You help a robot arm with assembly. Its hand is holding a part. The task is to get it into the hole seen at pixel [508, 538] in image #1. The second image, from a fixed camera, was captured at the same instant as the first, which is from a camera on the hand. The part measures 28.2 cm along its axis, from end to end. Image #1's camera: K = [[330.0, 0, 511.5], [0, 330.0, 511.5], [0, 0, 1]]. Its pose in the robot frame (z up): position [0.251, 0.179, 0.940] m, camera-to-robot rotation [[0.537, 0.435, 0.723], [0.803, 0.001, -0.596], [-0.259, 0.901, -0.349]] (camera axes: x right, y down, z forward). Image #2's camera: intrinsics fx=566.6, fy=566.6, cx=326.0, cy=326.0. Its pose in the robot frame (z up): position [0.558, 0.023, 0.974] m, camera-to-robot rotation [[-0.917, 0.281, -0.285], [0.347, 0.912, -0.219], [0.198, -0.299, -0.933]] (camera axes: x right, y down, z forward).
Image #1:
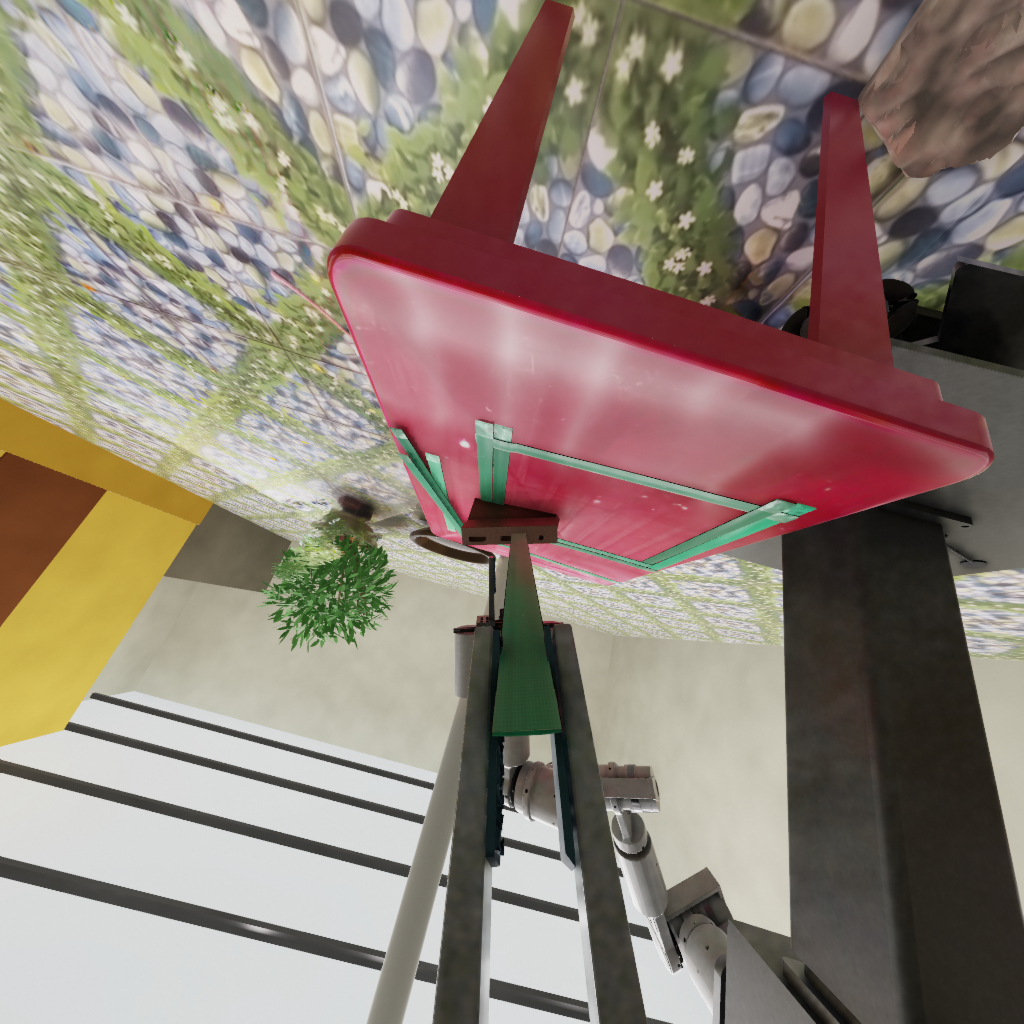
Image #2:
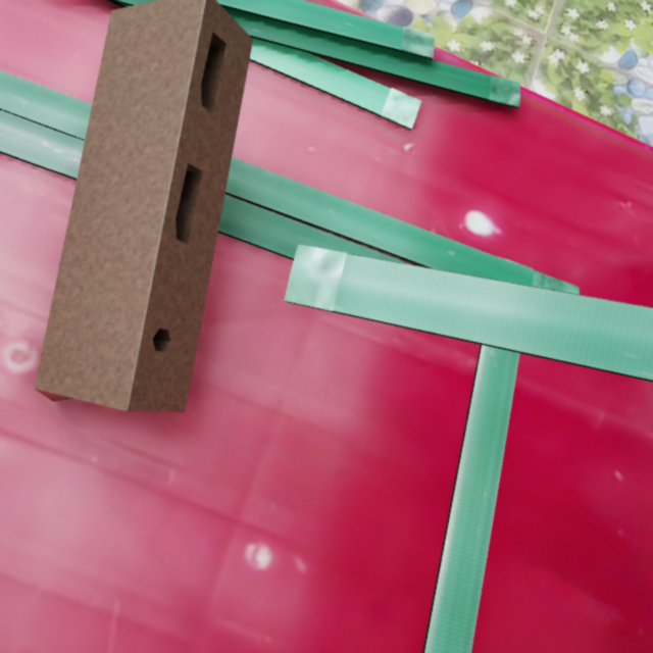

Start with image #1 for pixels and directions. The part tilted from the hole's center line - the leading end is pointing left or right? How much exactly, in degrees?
left, 2°

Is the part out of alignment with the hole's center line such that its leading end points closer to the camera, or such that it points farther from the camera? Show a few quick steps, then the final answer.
Leading end at [518, 534]
50 mm back along its center line: [519, 542]
If it were straight, that would be at [514, 550]
The difference has a component of 8.4 px closer to the camera
At about 1.03 px/mm, that's 8.4 / 1.03 = 8.2 mm
Its tail end leans asin(8.2 / 50) = 9° that way, so its leading end points farther from the camera
=> farther

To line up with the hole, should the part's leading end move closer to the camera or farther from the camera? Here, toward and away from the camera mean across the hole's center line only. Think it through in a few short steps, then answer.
Image #1: leading end at [518, 534], hole at [509, 538]
Image #2: leading end at [291, 272], hole at [187, 203]
Let g be the gap along the axis, d the offset away from image #1's camera, and s the offset to the right in image #1
s ≈ 9.0 mm
In image #1 it looks -7.6 mm out along the axis: 0.33 g + 0.94 d - 0.03 s = -7.6
In image #2 it looks 26.0 mm out along the axis: 0.75 g - 0.53 d - 0.4 s = 26.0
Solving: g = 27.2 mm, d = -17.3 mm
=> farther
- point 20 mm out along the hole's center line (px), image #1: [507, 544]
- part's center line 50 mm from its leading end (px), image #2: [482, 310]
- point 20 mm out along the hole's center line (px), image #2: [248, 204]
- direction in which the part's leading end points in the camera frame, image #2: [-0.92, -0.21, 0.33]
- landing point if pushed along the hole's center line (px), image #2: [210, 266]
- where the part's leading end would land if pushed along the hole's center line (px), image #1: [520, 526]
